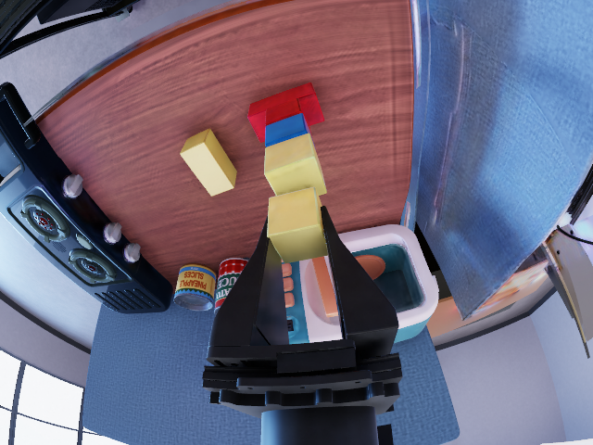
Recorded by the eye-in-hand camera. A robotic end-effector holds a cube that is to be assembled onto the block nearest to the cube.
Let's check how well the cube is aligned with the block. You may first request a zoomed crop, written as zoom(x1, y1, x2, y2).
zoom(210, 110, 370, 270)
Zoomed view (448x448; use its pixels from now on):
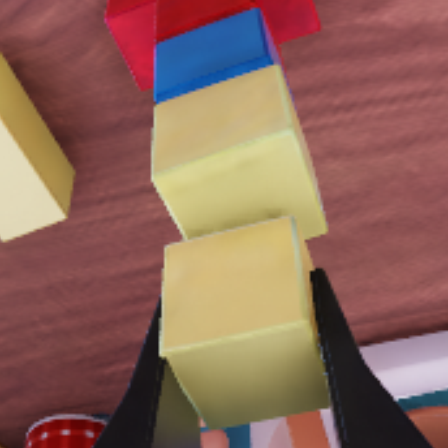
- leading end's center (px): [248, 274]
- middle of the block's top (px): [243, 205]
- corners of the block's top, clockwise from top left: [147, 176], [294, 128], [331, 234], [199, 273]
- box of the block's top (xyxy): [147, 128, 331, 273]
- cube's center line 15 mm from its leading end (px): [251, 326]
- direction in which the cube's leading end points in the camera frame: [-0.03, -0.76, 0.65]
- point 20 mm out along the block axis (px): [250, 271]
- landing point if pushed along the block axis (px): [247, 263]
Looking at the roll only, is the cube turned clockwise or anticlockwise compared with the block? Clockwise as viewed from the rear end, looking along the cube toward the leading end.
clockwise
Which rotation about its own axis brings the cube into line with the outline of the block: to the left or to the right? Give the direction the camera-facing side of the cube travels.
left
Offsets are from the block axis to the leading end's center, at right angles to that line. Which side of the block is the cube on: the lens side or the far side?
the far side
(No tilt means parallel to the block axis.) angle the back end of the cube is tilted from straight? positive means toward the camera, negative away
-2°
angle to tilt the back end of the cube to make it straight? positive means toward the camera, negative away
+2°
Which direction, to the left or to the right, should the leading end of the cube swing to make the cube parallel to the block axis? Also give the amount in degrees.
left, 2 deg
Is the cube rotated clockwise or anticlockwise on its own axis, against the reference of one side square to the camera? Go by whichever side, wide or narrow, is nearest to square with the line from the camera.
anticlockwise
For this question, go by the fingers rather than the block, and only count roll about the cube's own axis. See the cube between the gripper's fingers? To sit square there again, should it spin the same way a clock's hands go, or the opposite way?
It should spin the same way as a clock's hands, by 6°.
